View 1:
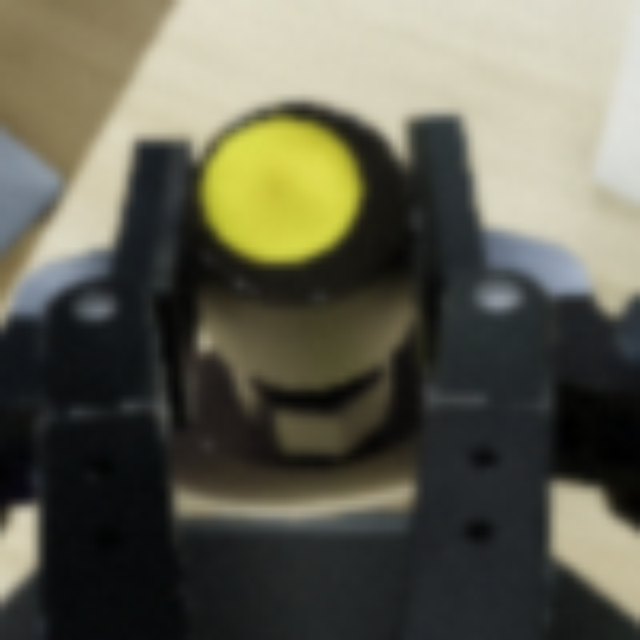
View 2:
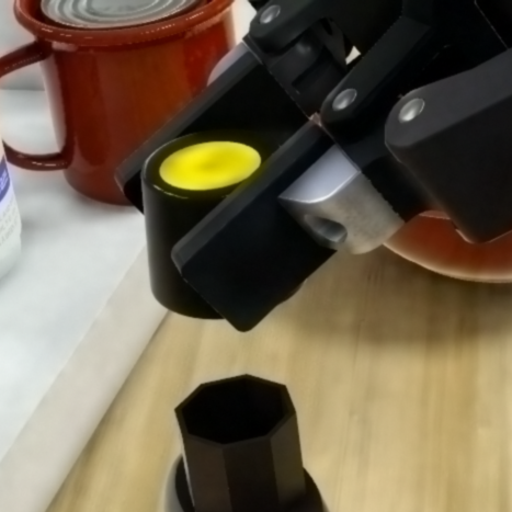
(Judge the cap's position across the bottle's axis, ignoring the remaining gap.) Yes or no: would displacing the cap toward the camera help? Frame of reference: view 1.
No
